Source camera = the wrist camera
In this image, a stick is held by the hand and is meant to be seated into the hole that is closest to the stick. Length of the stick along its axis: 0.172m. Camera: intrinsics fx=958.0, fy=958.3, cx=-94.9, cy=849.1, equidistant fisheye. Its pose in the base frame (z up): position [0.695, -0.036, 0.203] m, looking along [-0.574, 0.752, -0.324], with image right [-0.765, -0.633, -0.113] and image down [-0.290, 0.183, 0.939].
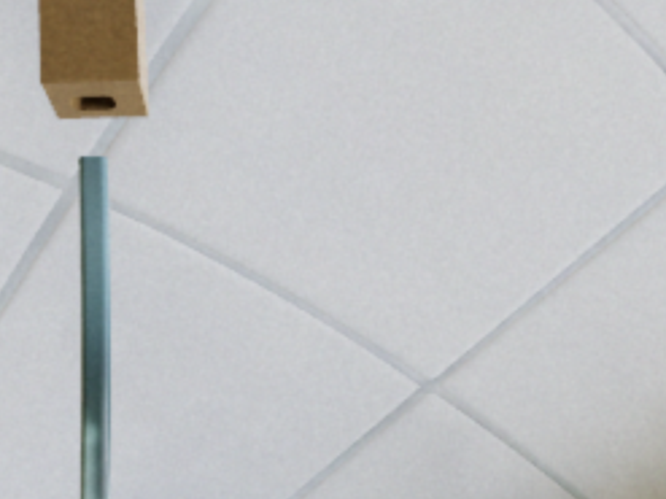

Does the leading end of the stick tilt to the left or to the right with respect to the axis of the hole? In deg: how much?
0.7° left
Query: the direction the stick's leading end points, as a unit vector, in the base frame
[0.46, -0.42, -0.78]
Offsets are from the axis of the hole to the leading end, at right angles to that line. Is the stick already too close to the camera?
No
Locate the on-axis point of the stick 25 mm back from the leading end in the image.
(95, 307)
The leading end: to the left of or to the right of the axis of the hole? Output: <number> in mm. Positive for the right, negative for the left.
-0.2
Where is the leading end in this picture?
(93, 159)
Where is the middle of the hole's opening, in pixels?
(93, 103)
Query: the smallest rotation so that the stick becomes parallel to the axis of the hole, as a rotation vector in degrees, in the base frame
[0, 1, 0]
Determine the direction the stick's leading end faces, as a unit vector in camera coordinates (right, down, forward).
[0.00, -0.94, -0.33]
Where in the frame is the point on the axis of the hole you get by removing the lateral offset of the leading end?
(94, 154)
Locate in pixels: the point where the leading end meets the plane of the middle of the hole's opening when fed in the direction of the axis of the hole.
(92, 108)
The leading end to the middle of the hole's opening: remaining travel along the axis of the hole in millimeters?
9.4 mm
